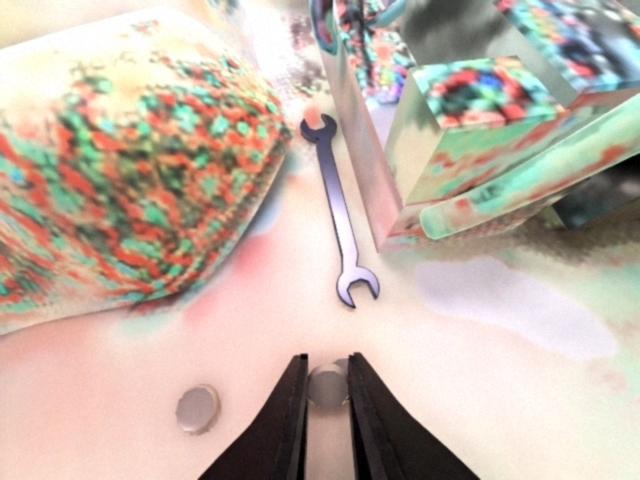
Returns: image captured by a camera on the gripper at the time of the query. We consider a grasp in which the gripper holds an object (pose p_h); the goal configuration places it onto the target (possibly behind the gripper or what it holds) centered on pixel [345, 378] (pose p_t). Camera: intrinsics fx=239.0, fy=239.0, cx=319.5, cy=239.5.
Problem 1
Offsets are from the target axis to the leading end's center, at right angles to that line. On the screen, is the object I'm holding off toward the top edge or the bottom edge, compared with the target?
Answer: bottom

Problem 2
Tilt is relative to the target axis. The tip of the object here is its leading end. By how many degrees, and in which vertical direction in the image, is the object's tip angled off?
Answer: 29° up

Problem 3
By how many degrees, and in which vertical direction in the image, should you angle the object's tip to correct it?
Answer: 29° down

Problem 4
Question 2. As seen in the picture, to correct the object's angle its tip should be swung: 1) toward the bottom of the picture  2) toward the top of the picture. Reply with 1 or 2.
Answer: 1

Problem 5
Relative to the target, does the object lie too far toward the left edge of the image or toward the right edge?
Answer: It lies too far toward the left edge.

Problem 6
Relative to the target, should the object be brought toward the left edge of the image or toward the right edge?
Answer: It should be brought toward the right edge.

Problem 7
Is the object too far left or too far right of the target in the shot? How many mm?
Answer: Left, 6.9 mm
